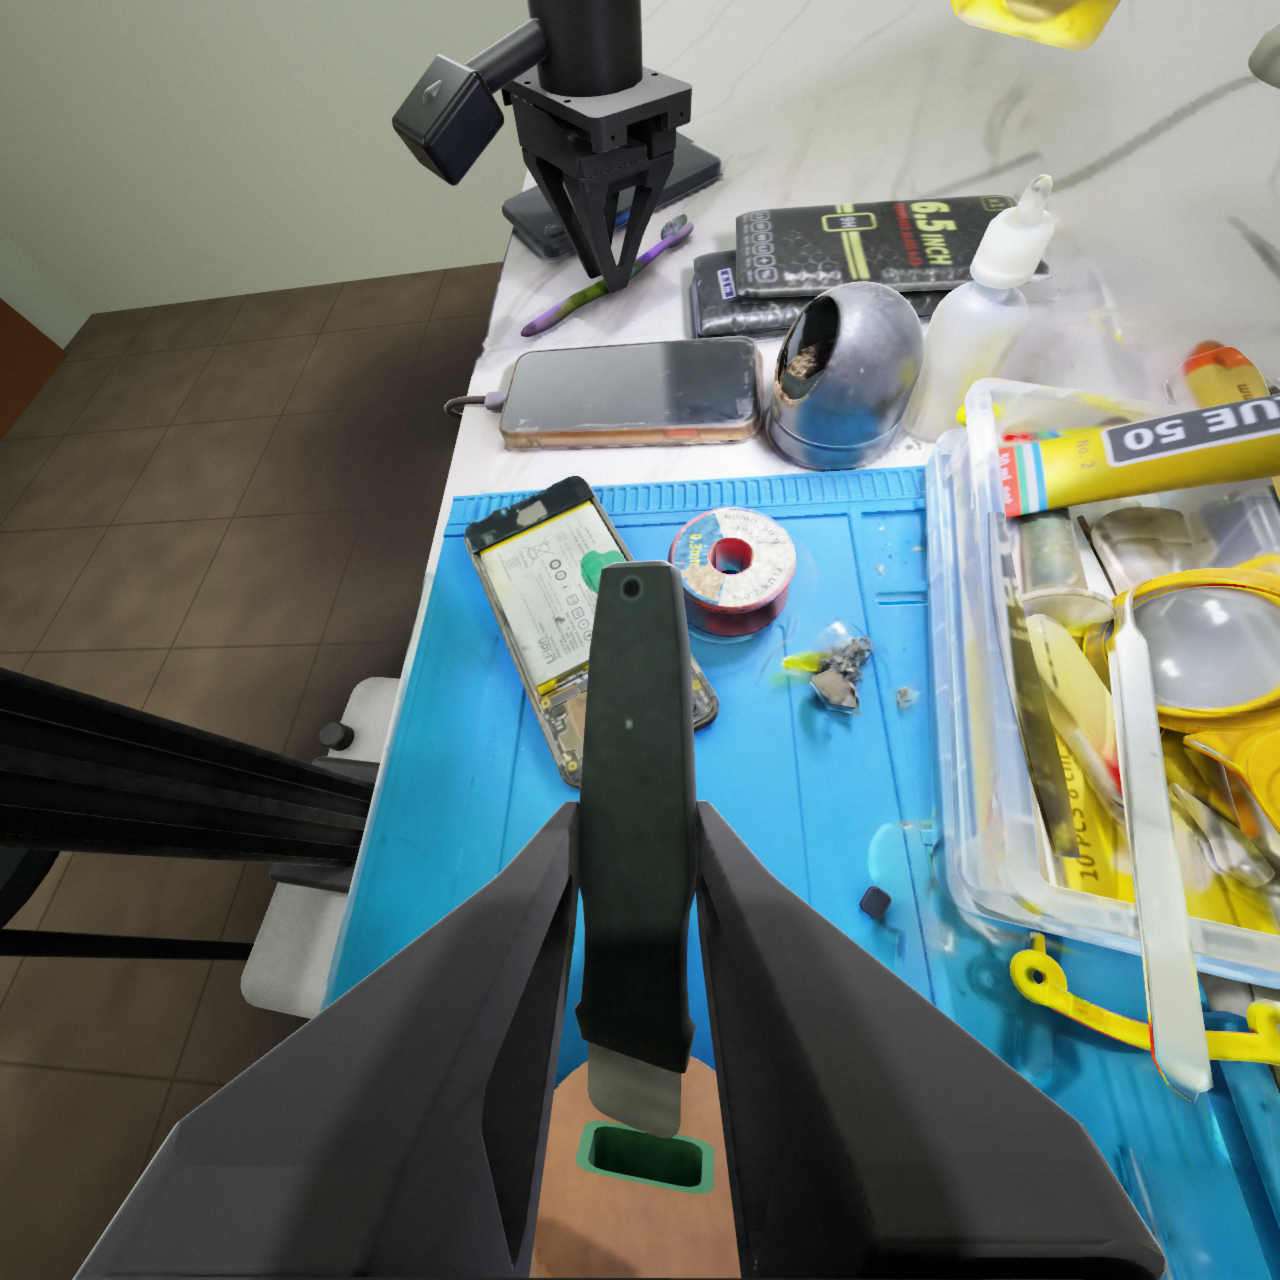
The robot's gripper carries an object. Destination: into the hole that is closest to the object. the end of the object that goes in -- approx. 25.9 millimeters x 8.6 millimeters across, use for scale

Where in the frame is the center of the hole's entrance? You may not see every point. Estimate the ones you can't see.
(645, 1155)

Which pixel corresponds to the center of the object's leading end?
(631, 1126)

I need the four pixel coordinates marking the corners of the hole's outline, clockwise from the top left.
(596, 1123), (702, 1144), (700, 1190), (585, 1166)

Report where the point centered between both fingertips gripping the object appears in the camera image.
(637, 823)

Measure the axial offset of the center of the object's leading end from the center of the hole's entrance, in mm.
21.3 mm

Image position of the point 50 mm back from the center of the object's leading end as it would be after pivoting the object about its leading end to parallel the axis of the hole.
(633, 911)

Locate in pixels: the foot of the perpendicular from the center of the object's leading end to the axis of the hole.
(646, 1077)

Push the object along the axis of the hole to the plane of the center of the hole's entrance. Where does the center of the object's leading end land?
(631, 1209)

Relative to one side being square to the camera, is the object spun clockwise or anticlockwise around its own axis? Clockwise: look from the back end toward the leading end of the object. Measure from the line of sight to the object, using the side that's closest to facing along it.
clockwise

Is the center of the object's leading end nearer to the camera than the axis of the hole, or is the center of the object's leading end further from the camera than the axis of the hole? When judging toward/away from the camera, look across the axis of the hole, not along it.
nearer

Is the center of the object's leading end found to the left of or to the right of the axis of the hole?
left

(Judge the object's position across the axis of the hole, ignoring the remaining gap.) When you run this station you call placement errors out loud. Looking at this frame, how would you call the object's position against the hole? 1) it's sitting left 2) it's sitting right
1

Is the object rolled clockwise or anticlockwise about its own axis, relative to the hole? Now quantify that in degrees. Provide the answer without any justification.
clockwise, 13 degrees

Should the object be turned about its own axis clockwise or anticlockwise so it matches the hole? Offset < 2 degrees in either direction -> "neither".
anticlockwise

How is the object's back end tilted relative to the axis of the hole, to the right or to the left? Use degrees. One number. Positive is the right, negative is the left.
1

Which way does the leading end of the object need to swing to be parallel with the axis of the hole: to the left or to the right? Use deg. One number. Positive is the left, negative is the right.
-1

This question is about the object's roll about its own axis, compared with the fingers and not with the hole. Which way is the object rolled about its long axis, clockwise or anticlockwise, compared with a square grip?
clockwise

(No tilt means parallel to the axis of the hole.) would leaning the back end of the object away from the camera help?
no

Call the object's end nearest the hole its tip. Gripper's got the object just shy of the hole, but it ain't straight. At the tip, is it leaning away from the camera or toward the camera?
Toward
